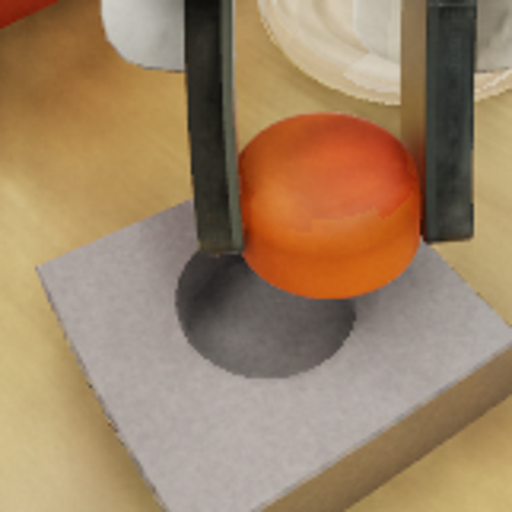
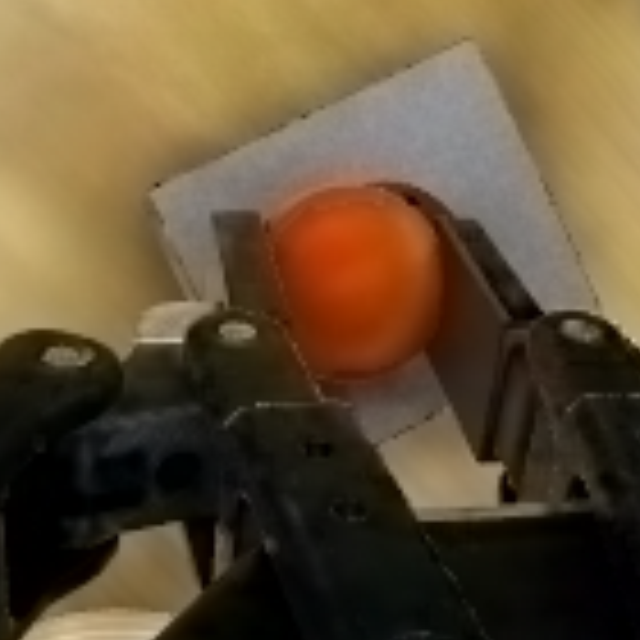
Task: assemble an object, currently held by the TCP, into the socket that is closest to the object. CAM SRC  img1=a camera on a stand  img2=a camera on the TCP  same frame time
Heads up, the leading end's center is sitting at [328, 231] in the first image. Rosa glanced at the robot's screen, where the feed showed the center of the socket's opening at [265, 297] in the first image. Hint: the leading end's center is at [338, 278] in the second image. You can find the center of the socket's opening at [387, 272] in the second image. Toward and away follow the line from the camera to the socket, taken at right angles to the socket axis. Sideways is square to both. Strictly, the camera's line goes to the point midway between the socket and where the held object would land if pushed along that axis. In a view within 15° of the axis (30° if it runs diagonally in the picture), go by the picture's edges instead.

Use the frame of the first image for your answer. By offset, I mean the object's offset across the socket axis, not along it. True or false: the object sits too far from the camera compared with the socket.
True
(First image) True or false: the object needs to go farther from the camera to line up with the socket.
False
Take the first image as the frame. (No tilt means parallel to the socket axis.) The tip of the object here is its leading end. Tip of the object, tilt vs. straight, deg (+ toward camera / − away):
6°
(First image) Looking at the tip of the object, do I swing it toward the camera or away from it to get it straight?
Away
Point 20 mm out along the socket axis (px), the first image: [254, 216]
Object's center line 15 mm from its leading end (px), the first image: [324, 155]
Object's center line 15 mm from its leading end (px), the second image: [361, 288]
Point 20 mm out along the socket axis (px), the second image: [419, 268]
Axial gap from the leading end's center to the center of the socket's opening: 14 mm
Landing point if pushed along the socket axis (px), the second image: [320, 280]
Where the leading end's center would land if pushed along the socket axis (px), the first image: [331, 284]
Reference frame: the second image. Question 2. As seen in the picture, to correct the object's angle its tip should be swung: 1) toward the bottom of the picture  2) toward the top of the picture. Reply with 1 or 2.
1
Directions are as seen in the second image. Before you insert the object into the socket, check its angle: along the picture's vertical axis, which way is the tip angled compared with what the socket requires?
Up
